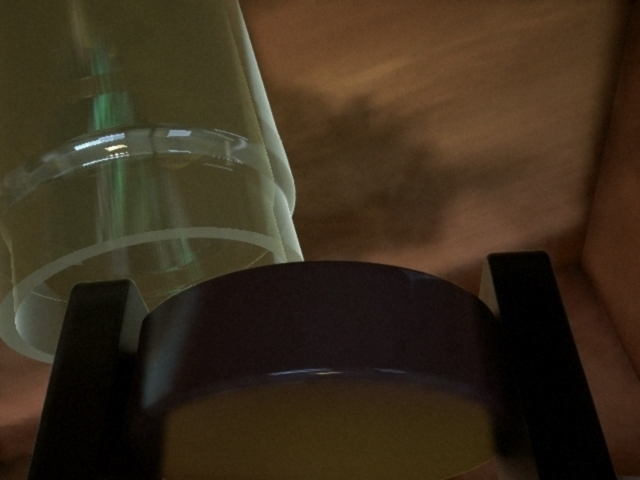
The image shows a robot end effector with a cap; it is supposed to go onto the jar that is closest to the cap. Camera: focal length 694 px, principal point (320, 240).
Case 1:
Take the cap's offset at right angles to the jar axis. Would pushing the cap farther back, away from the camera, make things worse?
No
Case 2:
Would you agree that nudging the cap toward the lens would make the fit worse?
Yes
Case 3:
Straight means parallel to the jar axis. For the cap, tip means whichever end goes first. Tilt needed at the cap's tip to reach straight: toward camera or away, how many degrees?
Toward, 5°
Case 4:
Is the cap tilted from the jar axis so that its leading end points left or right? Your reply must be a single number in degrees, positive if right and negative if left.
+13
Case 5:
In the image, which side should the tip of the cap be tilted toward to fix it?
Left
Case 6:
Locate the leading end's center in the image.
(317, 354)
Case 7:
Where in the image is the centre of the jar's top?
(161, 309)
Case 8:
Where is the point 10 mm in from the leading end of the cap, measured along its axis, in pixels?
(320, 434)
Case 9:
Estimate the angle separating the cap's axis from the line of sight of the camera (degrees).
66 deg
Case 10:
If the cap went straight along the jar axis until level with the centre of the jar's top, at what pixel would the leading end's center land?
(296, 276)
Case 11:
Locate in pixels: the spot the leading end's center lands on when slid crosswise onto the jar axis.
(174, 390)
